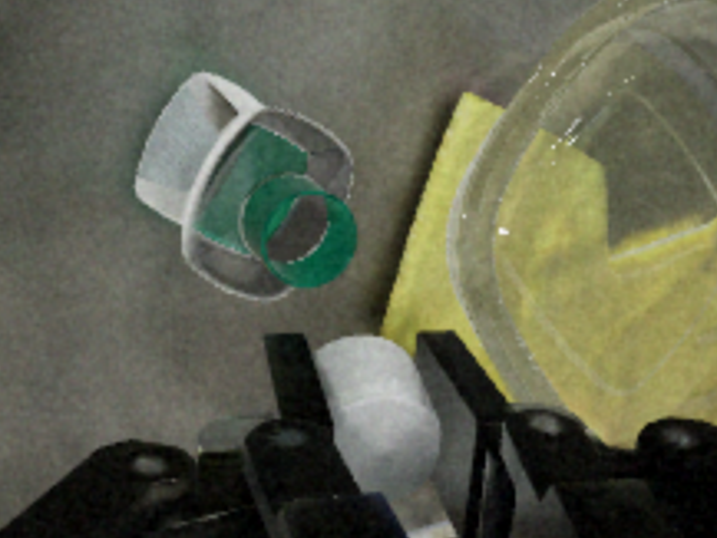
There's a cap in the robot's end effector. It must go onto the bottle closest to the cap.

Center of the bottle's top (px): (310, 240)
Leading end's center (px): (355, 390)
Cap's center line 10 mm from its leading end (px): (366, 424)
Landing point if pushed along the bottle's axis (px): (303, 331)
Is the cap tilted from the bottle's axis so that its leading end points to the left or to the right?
Right
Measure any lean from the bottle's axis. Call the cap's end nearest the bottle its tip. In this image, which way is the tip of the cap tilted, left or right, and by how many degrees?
Right, 8 degrees
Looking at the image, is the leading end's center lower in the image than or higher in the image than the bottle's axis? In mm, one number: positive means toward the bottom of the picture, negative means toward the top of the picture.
19
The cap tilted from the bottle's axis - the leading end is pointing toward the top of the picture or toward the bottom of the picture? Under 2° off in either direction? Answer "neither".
Up
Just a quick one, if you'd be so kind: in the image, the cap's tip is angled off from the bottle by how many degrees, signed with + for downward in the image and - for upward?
-11°
